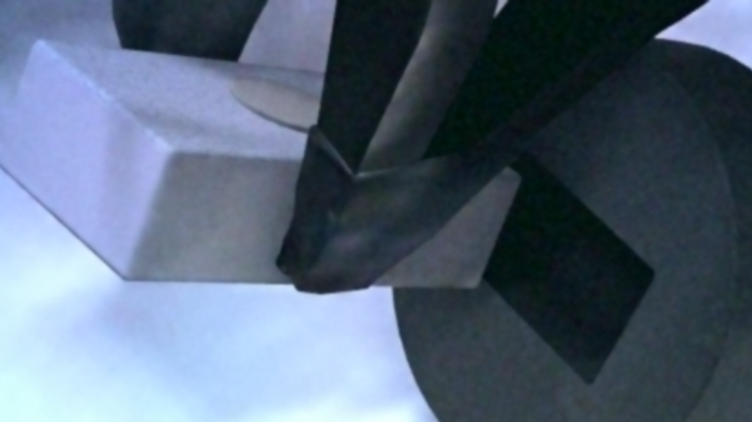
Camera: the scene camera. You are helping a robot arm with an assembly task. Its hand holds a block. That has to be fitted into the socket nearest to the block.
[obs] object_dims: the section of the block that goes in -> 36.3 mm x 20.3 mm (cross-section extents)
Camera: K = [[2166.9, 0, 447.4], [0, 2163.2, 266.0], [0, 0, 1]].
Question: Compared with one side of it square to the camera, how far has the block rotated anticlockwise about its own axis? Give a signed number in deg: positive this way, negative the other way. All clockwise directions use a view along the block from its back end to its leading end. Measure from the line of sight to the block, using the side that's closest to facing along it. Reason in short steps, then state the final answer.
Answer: Across its leading end, its midline runs from [408, 237] to [453, 125]
Square to the camera, that would run from [426, 244] to [435, 118]
So it's rolled about 24° clockwise
Final answer: -24
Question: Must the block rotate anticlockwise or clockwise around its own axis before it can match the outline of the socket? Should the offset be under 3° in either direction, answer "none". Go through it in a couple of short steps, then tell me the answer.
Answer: Across its leading end, its midline runs from [408, 237] to [453, 125]
Matched to the socket, that would run from [404, 232] to [458, 129]
So it's rolled about 7° anticlockwise
Final answer: Clockwise
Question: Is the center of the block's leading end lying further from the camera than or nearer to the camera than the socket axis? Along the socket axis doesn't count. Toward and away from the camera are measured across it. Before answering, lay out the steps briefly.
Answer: Leading end at [430, 181], socket at [548, 258]
Gap along the axis ≈ 7.1 mm
Pushed straight in, it lands at [461, 183]
Its miss has a component of 90.6 px further from the camera
Scale that way ≈ 4.54 px/mm
Offset = 90.6 / 4.54 = 20.0 mm
Final answer: Further
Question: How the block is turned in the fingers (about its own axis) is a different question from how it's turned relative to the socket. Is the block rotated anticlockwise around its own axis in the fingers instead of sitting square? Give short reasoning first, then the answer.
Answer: Across its leading end, its midline runs from [408, 237] to [453, 125]
Square in the fingers, that would run from [404, 232] to [458, 129]
So it's rolled about 7° anticlockwise
Final answer: Yes
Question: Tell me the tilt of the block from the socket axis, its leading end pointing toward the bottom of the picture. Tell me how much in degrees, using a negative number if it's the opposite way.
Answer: 0
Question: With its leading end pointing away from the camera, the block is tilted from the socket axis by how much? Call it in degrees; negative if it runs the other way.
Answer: 0
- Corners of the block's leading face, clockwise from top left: [384, 77], [526, 176], [479, 291], [343, 186]
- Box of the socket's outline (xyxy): [450, 133, 656, 388]
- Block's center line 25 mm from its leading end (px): [315, 173]
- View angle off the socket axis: 42°
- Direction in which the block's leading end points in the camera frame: [0.70, 0.02, 0.71]
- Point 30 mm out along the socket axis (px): [412, 254]
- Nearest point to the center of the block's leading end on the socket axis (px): [518, 257]
